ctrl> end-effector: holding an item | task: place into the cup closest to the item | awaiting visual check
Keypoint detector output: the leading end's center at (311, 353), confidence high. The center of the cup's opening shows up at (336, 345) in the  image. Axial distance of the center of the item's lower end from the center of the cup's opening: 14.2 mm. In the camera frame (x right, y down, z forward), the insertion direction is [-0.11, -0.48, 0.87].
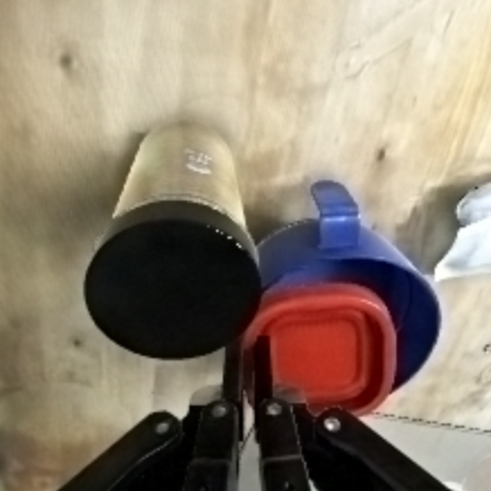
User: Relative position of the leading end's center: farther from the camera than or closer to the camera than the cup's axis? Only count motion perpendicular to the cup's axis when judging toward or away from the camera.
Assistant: closer
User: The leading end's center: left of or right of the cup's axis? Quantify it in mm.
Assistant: left, 12 mm
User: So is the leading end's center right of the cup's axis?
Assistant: no
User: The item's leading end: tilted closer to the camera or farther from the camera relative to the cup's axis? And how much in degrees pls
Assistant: farther, 10 degrees
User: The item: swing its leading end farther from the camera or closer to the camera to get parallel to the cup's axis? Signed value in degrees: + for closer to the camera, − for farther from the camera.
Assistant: +10
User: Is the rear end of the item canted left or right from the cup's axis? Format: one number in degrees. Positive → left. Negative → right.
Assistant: +2
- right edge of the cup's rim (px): (437, 312)
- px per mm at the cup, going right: 2.0
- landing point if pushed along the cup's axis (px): (305, 331)
